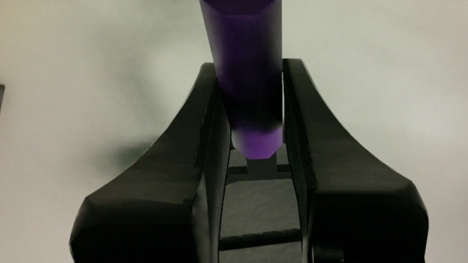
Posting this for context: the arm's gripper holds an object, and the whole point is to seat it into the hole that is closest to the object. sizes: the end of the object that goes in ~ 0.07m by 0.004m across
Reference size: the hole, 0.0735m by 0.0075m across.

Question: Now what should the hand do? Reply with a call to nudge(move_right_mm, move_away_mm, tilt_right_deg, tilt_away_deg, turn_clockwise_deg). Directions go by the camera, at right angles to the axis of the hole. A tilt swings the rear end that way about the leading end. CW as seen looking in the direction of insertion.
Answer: nudge(1.1, -12.9, 1, 5, -5)
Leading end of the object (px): (267, 212)
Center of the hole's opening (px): (270, 237)
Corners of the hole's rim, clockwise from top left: (201, 239), (337, 223), (339, 236), (202, 253)
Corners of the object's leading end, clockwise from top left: (202, 211), (331, 205), (332, 212), (202, 218)
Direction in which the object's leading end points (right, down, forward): [-0.01, 0.28, 0.96]
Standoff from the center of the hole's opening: 5.4 mm
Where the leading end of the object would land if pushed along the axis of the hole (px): (267, 215)
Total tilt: 5°
